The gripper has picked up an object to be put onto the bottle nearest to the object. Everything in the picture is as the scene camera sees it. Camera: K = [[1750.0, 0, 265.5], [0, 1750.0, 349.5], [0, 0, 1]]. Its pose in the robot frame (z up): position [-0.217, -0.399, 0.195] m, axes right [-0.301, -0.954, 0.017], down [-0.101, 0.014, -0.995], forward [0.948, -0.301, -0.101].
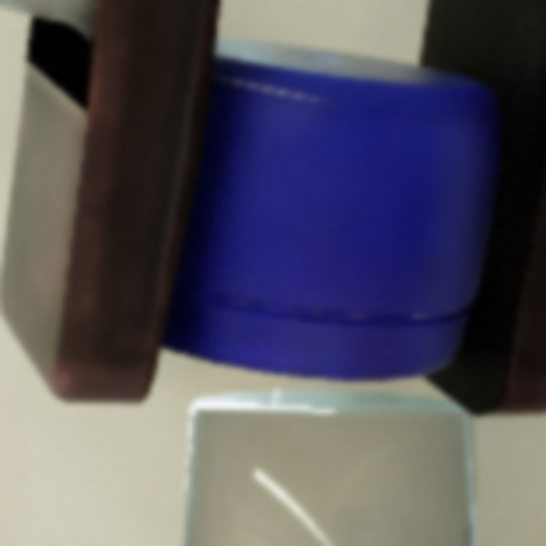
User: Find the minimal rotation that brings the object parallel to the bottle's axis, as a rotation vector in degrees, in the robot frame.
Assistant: [-4, 10, 0]
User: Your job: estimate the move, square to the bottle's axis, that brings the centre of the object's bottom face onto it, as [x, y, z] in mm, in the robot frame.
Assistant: [0.4, -4.9, 0.0]
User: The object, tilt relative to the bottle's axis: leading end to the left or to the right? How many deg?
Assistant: 7.2 degrees left
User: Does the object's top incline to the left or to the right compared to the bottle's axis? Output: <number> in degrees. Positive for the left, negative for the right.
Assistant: -7.2
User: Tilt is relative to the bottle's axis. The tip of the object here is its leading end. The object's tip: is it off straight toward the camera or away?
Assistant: Away, by 7.9°.
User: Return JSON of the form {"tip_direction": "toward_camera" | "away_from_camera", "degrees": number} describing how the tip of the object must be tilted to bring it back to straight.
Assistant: {"tip_direction": "toward_camera", "degrees": 7.9}
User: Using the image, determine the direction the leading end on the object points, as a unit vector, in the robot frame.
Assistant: [0.17, 0.07, -0.98]
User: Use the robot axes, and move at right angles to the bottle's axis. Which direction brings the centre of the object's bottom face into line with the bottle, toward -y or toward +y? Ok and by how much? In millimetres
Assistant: 5 mm -y
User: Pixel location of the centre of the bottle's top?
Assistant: (333, 405)
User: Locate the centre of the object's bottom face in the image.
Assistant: (278, 332)
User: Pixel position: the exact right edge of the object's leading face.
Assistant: (456, 357)
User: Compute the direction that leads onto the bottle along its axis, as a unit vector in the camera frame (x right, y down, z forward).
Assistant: [-0.02, 0.99, 0.10]
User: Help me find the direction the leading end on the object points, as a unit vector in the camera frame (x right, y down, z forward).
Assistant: [-0.14, 0.96, 0.24]
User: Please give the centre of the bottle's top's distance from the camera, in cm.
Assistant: 14.2 cm
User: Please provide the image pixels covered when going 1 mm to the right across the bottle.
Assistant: 12.3
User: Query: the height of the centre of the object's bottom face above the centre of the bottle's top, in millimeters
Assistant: 6
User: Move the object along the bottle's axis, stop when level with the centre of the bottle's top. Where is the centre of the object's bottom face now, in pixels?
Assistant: (276, 407)
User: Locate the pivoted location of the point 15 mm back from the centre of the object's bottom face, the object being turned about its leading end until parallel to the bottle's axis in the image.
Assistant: (281, 143)
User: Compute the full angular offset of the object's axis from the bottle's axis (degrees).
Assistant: 10.7
